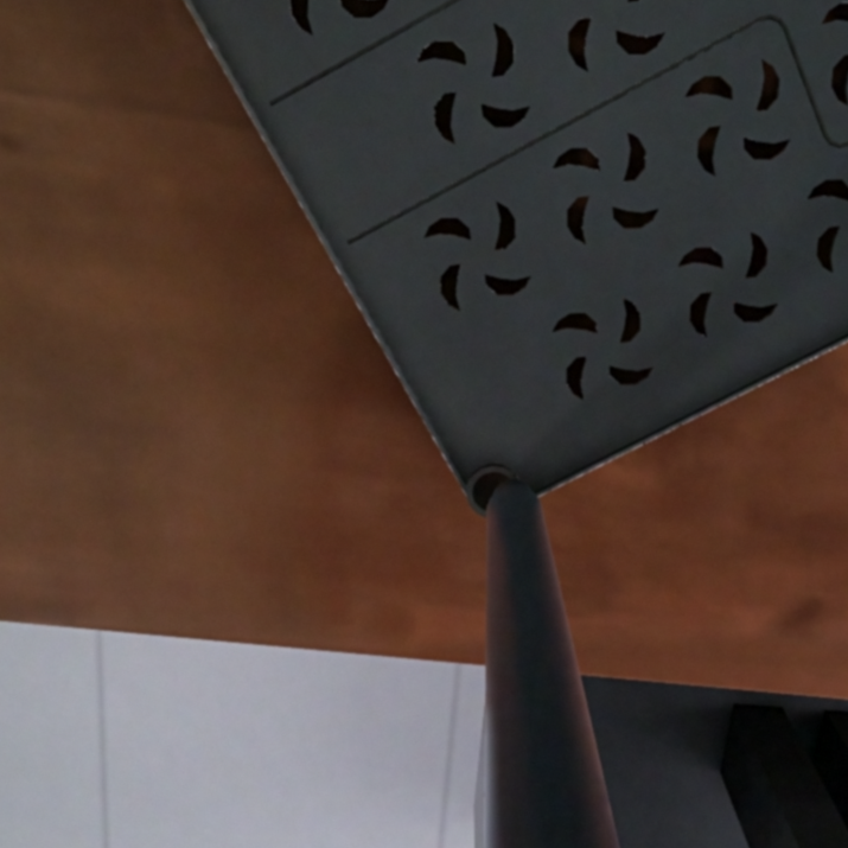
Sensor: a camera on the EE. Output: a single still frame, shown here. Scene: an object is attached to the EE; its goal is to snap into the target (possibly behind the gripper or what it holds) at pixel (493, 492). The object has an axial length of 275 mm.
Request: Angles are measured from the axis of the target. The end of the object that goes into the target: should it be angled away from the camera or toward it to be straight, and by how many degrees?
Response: Toward the camera, 8°

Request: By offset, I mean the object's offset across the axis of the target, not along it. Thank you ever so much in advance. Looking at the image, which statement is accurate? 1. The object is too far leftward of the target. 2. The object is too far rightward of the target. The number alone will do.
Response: 2

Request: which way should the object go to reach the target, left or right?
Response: left

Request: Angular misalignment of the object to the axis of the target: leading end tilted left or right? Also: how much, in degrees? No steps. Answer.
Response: 1 deg right

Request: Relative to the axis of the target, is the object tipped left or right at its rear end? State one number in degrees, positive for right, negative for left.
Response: -1

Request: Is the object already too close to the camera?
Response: No
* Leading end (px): (513, 500)
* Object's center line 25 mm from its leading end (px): (515, 517)
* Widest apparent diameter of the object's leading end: 42 px
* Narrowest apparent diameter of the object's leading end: 41 px
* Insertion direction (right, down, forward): [-0.07, -0.37, 0.92]
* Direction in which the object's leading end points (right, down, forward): [-0.05, -0.24, 0.97]
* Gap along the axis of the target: 1.8 mm
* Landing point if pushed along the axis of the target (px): (512, 498)
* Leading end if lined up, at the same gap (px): (494, 494)
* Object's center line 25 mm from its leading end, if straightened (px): (517, 529)
